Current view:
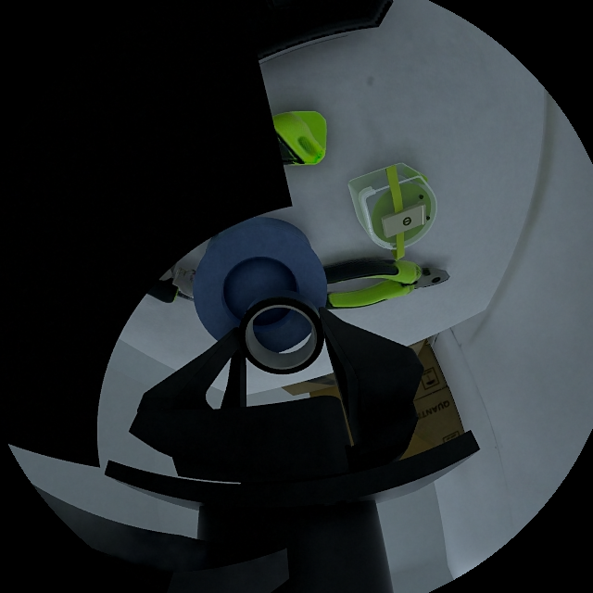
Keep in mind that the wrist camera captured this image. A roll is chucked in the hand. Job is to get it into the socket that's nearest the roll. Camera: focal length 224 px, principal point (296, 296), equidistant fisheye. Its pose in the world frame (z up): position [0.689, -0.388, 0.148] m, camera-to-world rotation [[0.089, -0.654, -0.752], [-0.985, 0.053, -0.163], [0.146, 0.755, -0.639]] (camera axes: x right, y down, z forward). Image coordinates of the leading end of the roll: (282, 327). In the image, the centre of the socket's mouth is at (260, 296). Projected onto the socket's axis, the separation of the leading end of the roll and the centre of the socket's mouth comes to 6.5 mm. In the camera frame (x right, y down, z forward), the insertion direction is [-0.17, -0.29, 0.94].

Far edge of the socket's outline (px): (267, 331)
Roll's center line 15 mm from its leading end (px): (281, 337)
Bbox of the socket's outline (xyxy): [221, 256, 299, 332]
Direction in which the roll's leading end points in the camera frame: [-0.02, -0.26, 0.97]
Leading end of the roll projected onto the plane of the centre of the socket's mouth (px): (281, 323)
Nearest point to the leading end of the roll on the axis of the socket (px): (260, 299)
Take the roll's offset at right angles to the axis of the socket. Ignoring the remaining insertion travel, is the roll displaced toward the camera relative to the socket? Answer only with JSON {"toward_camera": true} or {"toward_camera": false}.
{"toward_camera": false}
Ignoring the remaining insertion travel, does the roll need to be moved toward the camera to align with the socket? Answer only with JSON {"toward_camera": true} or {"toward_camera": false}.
{"toward_camera": true}
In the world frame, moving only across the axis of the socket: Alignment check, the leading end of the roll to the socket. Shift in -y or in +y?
+y
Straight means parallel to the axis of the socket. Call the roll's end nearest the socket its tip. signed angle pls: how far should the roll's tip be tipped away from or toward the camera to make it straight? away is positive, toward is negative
-4°
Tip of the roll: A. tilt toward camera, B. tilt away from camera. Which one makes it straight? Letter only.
A
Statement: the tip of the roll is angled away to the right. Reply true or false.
true
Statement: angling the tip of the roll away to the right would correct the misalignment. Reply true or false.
false
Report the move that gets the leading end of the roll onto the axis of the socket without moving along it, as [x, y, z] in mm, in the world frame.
[17.0, 13.0, -10.7]
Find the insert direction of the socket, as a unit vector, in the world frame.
[-0.53, 0.00, -0.85]
